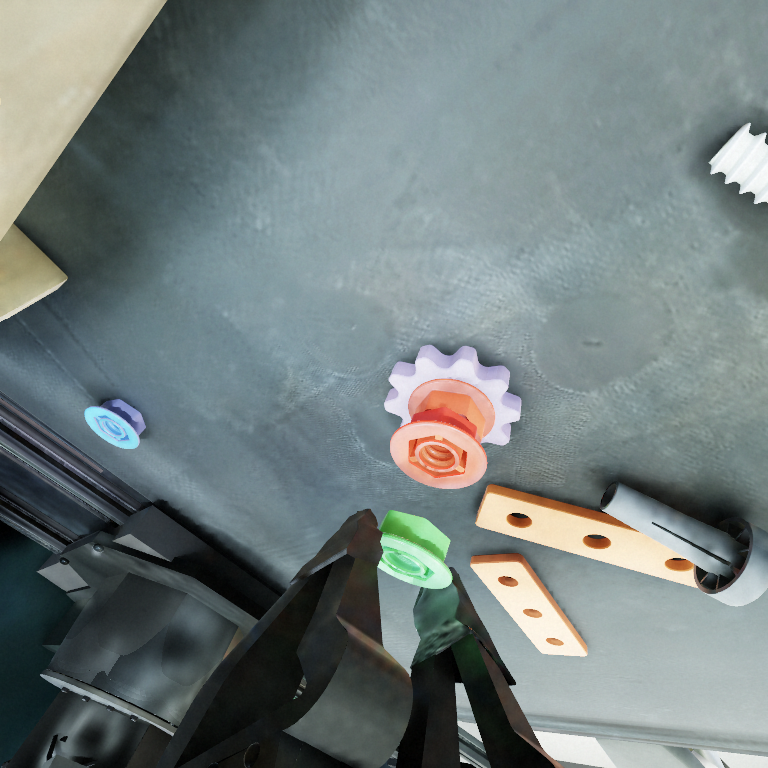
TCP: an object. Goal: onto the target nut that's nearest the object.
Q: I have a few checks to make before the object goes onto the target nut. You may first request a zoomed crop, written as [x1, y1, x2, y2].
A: [320, 380, 530, 590]
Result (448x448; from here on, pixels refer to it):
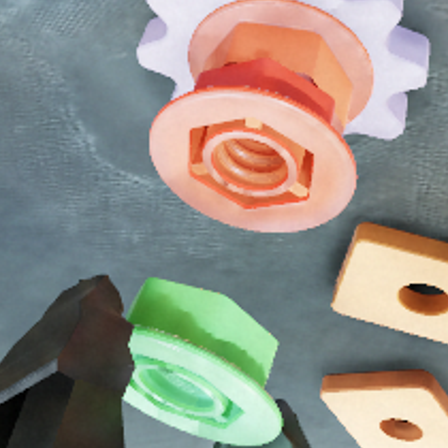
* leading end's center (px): [202, 322]
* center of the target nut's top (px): [248, 168]
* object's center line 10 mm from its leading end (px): [181, 377]
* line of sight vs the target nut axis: 50.9 degrees
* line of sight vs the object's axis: 67.3 degrees
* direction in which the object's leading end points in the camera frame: [0.39, -0.69, 0.61]
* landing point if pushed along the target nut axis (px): [224, 240]

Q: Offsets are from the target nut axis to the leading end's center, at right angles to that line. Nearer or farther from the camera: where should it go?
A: nearer

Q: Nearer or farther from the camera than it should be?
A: farther

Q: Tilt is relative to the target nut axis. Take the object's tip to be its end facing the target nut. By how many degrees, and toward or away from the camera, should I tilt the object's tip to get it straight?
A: 7.1 degrees, away from the camera.

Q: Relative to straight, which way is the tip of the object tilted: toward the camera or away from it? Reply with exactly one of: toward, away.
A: toward
